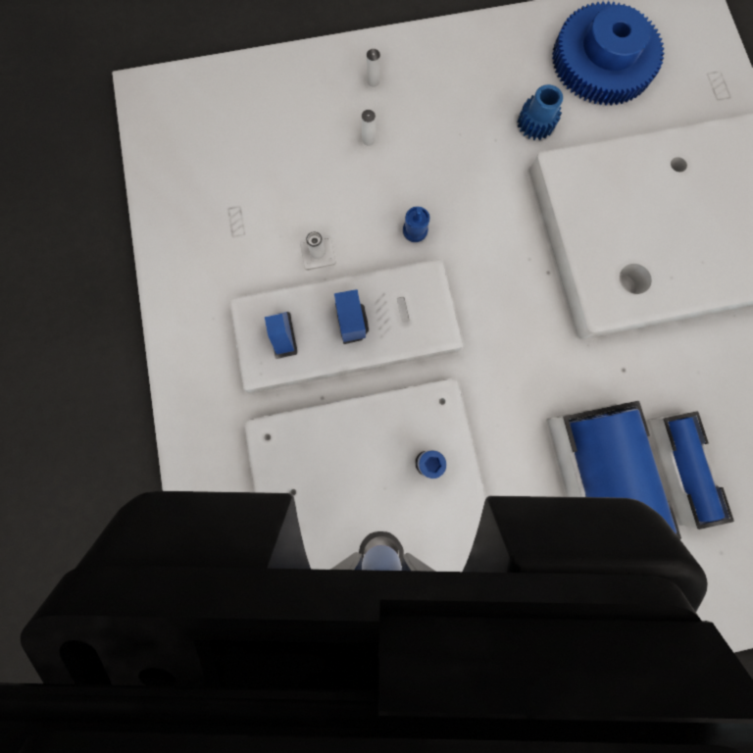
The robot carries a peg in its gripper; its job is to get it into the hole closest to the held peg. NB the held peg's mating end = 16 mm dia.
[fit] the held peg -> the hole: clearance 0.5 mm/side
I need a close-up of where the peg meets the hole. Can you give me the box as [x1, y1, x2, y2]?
[330, 520, 430, 620]
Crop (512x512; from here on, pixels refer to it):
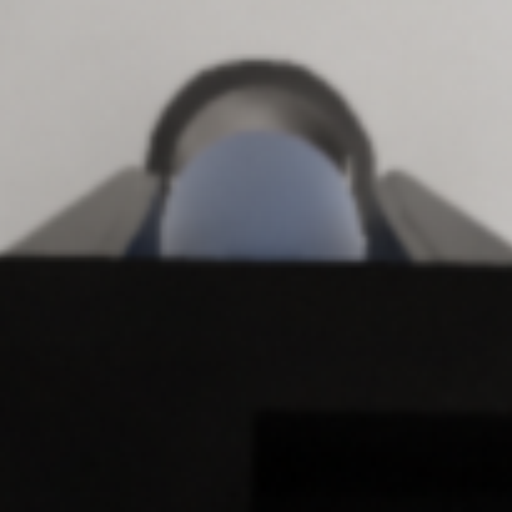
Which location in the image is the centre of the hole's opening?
[260, 181]
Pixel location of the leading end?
[260, 232]
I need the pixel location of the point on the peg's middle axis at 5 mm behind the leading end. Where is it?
[261, 247]
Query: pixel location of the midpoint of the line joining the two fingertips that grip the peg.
[251, 222]
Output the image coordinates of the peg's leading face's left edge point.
[161, 232]
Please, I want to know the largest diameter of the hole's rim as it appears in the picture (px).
192 px
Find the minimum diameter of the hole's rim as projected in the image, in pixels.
180 px
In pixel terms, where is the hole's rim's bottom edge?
[260, 278]
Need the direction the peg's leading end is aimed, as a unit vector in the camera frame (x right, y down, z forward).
[0.00, 0.19, 0.98]
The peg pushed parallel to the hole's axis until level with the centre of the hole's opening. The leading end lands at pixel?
[254, 147]
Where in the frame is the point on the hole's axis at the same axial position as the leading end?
[267, 271]
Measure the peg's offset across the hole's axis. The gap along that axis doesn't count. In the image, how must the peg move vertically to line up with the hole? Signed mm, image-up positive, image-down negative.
-3.0 mm
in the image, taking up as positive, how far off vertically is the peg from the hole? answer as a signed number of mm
+3.0 mm
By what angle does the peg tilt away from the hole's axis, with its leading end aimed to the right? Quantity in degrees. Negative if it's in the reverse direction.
1
